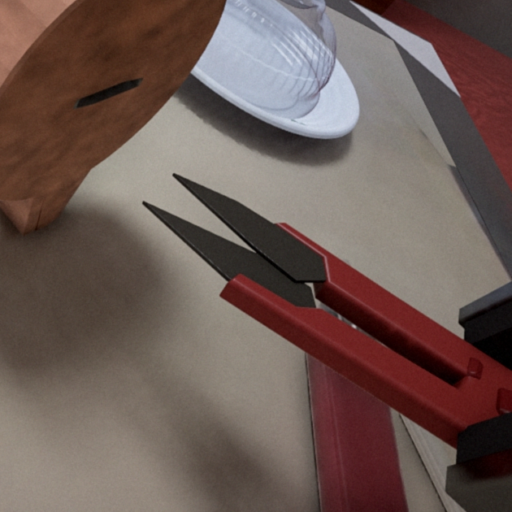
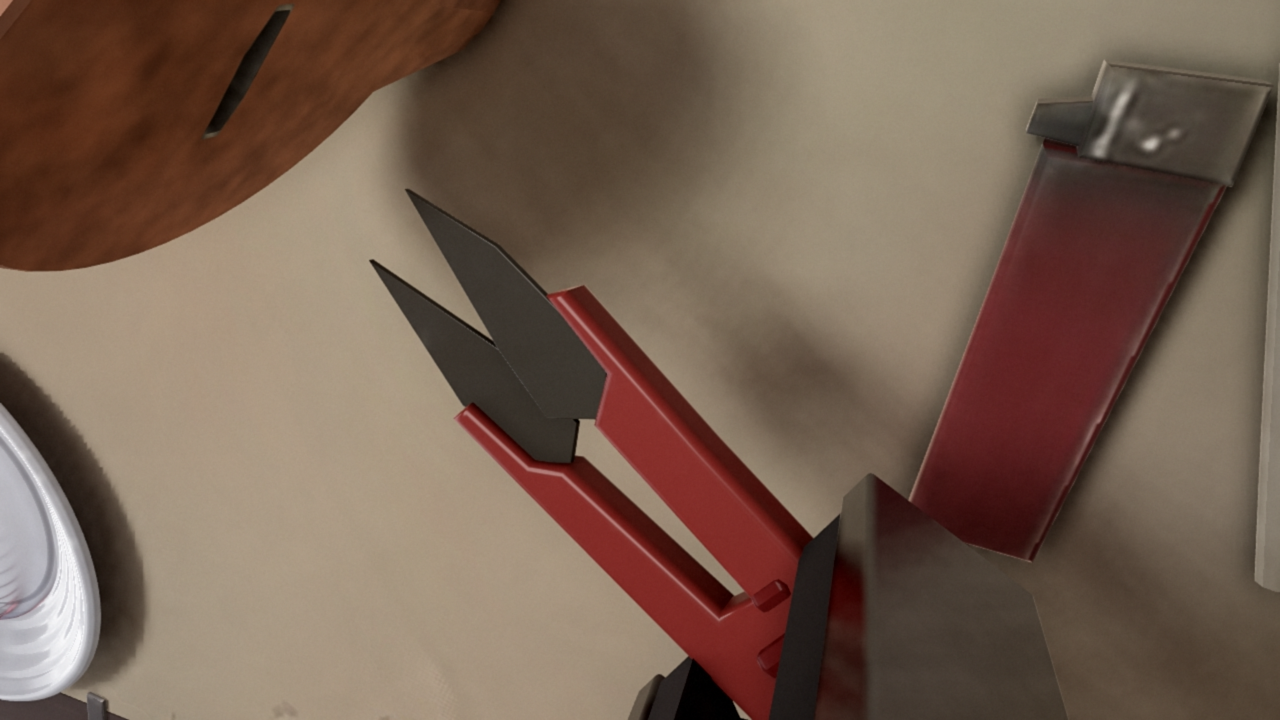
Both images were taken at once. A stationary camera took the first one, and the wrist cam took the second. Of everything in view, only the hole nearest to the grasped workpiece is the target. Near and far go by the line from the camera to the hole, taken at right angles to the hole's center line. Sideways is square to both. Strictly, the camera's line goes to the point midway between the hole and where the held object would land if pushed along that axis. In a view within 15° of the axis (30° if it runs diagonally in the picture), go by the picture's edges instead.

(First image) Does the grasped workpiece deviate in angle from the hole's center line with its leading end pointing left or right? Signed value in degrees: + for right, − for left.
-14
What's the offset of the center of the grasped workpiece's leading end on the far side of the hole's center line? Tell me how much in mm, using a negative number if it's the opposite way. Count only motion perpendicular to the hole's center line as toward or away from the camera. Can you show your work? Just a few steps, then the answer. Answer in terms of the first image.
The first image: leading end at (158, 187), hole at (110, 92)
The second image: leading end at (388, 225), hole at (245, 74)
Let g be the gap along the axis, d the offset away from the first image's camera, and s the offset to the right in the first image
s ≈ -6.2 mm
In the first image it looks 20.5 mm out along the axis: 0.92 g + 0.38 d + 0.01 s = 20.5
In the second image it looks 0.2 mm across the axis (right is positive): 1.0 d + 0.05 s = 0.2
Solving: g = 22.1 mm, d = 0.5 mm
=> 0.5
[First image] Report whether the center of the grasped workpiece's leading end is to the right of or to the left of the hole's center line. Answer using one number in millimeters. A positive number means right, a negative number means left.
-6.2
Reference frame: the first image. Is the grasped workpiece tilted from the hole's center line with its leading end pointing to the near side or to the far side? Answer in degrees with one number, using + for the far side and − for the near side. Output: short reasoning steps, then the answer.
If it were straight, the grasped workpiece would be seen about 78° from end-on
It's seen about 77° from end-on
Its tail end leans 78 - 77 = 1° to the near side, so its leading end points to the far side
=> 1
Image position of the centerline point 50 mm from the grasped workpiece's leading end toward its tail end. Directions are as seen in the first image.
(390, 339)
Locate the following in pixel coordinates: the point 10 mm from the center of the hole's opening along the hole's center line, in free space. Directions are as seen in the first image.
(141, 124)
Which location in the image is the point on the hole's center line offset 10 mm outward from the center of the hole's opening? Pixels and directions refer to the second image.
(306, 139)
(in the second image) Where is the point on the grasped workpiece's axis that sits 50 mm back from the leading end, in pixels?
(666, 520)
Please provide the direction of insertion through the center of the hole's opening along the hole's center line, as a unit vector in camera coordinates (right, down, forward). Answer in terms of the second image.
[-0.68, -0.73, -0.07]
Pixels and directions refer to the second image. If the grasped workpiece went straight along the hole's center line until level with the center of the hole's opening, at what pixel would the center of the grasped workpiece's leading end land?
(262, 91)
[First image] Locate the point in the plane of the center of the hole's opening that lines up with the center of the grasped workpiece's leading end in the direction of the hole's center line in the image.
(89, 113)
